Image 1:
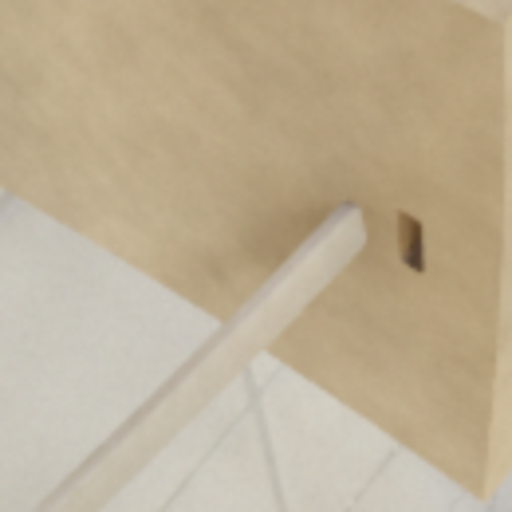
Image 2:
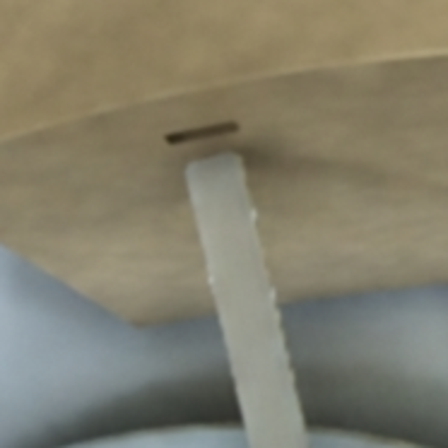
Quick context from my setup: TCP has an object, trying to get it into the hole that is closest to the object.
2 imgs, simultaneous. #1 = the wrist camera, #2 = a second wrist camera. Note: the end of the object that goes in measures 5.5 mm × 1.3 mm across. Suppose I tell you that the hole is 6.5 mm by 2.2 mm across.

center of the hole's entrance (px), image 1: (410, 242)
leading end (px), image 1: (357, 219)
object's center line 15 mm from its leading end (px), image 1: (222, 357)
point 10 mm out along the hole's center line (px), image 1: (333, 337)
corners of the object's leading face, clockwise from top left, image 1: (346, 195), (358, 203), (368, 243), (356, 235)
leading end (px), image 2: (212, 158)
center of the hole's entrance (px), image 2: (202, 132)
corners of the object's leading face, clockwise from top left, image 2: (182, 165), (238, 149), (241, 153), (186, 168)
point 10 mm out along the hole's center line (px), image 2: (212, 232)
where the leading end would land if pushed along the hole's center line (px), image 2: (211, 151)
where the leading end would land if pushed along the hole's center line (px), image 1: (363, 212)
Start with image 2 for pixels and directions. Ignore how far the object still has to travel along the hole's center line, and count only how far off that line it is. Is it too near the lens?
No
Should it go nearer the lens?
Yes
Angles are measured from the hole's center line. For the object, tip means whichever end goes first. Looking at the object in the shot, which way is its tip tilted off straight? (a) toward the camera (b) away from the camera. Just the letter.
a
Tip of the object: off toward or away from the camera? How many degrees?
Toward, 5.8°
